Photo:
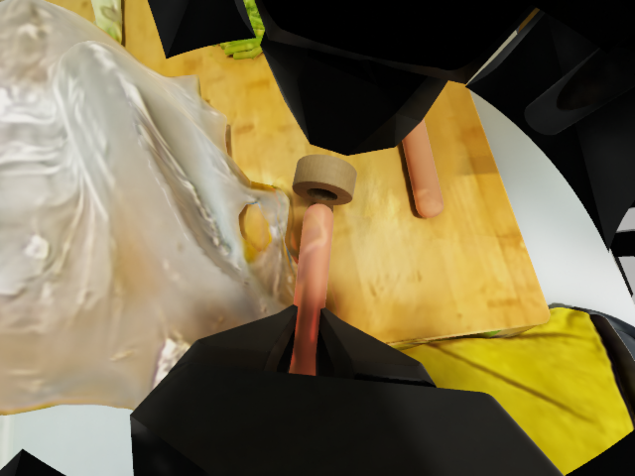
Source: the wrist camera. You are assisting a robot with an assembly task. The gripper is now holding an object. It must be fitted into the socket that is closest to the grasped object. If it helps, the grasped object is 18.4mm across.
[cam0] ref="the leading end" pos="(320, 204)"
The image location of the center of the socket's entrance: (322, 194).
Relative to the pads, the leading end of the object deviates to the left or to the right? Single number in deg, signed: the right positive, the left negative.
0
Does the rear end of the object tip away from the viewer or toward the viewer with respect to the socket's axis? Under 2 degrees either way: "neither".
neither
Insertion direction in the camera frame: [0.19, -0.97, 0.12]
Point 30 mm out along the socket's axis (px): (313, 240)
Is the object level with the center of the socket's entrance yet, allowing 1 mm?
No
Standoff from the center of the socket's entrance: 6.9 mm
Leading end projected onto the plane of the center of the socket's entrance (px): (322, 193)
